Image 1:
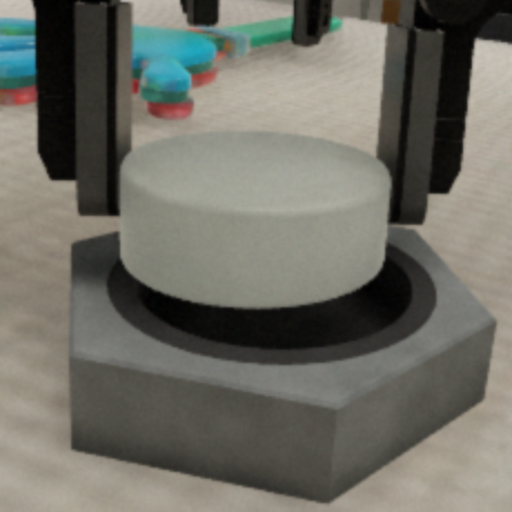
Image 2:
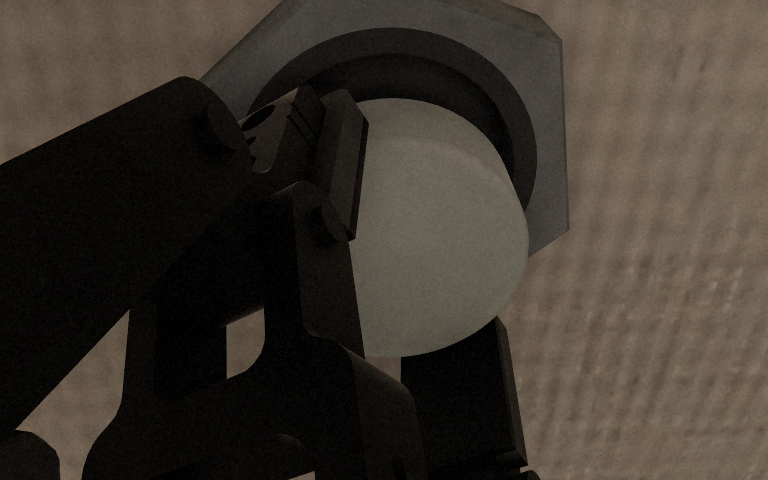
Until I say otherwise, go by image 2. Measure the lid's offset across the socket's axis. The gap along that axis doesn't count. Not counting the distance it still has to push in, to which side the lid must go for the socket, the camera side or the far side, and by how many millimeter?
To the camera side, 5 mm.
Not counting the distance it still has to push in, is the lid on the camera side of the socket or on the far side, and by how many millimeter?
On the far side, 5 mm.
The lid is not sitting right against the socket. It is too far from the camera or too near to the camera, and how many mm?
Too far from the camera, by 5 mm.
